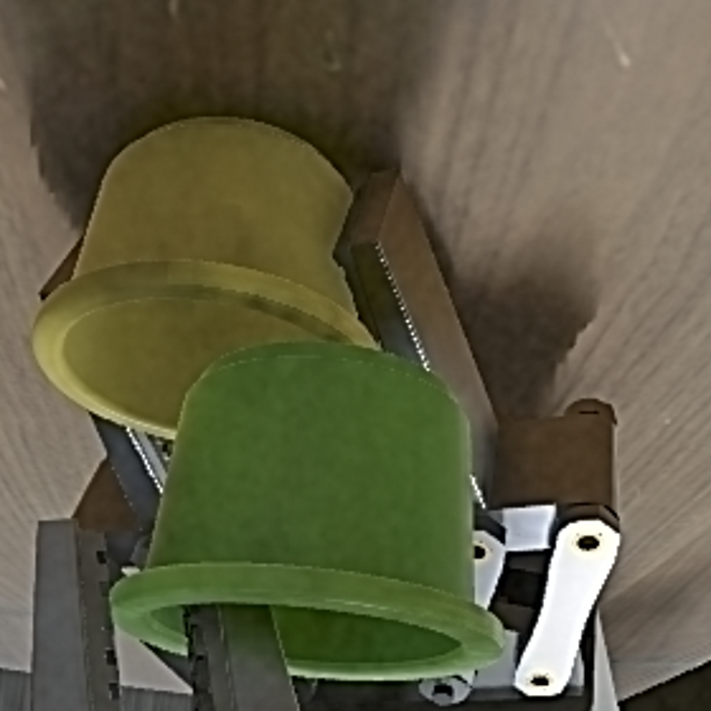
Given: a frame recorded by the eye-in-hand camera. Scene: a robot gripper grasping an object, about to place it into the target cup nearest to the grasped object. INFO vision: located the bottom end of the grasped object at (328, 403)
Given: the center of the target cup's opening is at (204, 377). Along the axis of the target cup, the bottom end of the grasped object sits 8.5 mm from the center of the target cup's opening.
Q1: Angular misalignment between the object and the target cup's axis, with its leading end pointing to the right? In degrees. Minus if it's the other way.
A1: 1

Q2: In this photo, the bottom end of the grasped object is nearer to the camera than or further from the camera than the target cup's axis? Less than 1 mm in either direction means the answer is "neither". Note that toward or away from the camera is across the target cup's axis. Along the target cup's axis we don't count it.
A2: nearer

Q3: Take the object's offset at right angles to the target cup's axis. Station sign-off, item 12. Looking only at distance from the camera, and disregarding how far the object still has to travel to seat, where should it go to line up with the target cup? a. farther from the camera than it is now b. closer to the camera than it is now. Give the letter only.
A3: a

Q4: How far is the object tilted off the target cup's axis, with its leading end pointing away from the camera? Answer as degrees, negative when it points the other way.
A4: 0

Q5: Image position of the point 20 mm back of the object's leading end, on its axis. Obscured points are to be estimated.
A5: (314, 539)

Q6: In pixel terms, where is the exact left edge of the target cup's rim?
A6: (60, 360)

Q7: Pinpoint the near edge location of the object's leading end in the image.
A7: (343, 341)

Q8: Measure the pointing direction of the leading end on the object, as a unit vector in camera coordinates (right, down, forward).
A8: [0.09, -0.85, 0.52]

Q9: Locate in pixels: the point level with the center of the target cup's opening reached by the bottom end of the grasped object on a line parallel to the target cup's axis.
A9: (332, 349)
